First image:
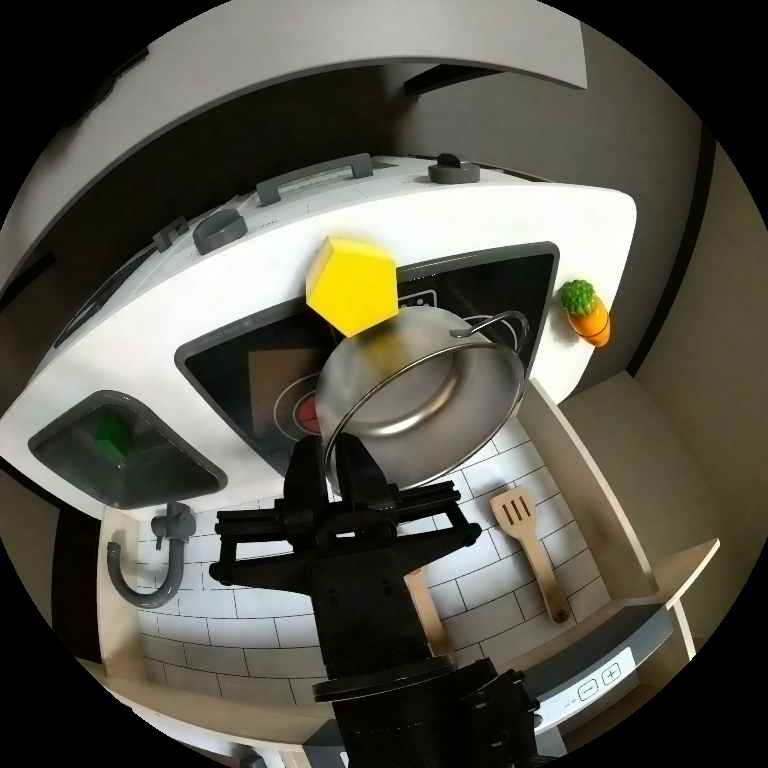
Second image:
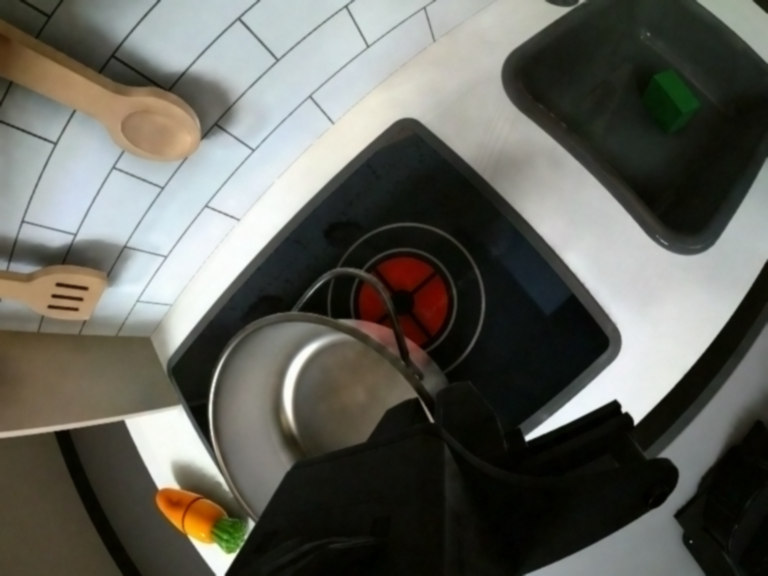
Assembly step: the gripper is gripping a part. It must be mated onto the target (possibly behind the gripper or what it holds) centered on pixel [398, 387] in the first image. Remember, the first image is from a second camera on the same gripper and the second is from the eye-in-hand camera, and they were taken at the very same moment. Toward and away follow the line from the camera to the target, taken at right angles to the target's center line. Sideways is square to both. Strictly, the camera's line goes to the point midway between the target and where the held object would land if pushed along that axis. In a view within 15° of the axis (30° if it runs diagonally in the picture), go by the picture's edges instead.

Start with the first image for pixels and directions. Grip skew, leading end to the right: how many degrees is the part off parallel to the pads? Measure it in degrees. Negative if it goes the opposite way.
-8
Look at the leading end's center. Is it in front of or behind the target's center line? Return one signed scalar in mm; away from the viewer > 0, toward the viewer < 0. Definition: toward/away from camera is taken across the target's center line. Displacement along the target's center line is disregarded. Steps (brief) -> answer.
The first image: leading end at [395, 376], target at [398, 387]
The second image: leading end at [362, 421], target at [335, 370]
Let g be the gap along the axis, d the offset away from the first image's camera, and s the offset to the right in the first image
s ≈ 1.2 mm
In the first image it looks -7.3 mm out along the axis: 0.77 g + 0.63 d = -7.3
In the second image it looks 29.8 mm across the axis (down is positive): -0.86 d + 0.5 s = 29.8
Solving: g = 18.3 mm, d = -34.0 mm
So: -34.0
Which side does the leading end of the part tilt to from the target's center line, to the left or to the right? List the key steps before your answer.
Leading end at [395, 376]
50 mm back along its center line: [433, 434]
If it were straight, that would be at [423, 440]
The difference has a component of 11.7 px to the right
At about 1.85 px/mm, that's 11.7 / 1.85 = 6.3 mm
Its tail end leans asin(6.3 / 50) = 7° that way, so its leading end points to the left
So: left
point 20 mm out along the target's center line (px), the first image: [406, 406]
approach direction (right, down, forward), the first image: [-0.27, -0.70, 0.66]
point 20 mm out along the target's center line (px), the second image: [319, 374]
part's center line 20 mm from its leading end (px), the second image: [344, 435]
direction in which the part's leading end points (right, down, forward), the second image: [0.38, 0.00, 0.92]
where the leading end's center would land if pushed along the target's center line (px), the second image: [374, 413]
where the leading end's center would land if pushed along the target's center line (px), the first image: [387, 357]
